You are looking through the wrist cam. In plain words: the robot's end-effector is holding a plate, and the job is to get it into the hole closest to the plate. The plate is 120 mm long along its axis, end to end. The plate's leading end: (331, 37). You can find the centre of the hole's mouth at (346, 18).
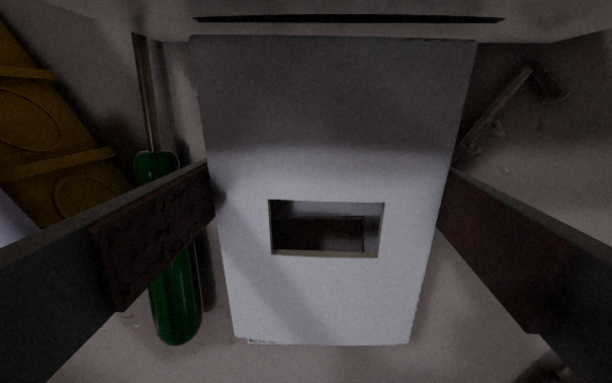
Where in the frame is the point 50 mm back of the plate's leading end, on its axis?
(326, 201)
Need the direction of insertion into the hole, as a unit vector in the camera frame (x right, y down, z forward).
[0.01, -0.94, -0.33]
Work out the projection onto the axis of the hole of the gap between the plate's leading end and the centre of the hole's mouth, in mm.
3.7 mm
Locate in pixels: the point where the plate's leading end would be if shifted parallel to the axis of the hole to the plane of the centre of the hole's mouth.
(332, 21)
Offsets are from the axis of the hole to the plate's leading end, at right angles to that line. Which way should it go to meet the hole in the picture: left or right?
Right
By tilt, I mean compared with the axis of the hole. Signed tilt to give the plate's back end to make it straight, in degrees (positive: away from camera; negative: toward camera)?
-3°
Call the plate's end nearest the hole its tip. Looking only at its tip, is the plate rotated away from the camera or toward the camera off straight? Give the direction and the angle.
Toward the camera, 3°
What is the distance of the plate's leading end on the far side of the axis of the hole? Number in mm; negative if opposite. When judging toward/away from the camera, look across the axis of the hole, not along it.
2.2
